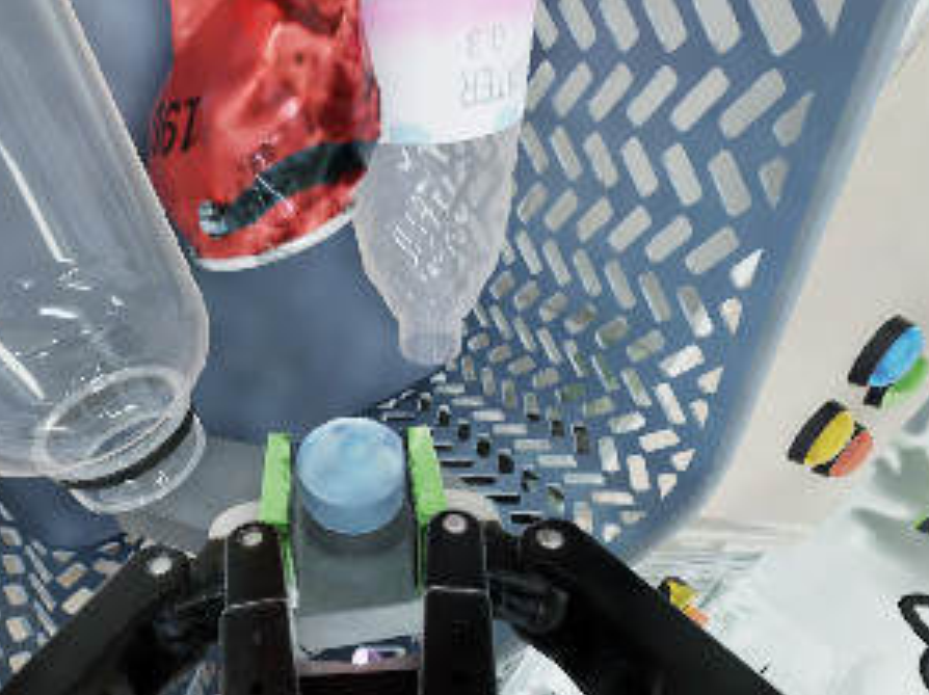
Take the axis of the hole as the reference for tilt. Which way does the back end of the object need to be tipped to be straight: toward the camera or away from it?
The back end needs to be tipped away from the camera.
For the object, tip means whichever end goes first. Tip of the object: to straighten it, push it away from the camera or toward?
Toward
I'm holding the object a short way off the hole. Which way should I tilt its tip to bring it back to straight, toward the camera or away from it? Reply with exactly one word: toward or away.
toward
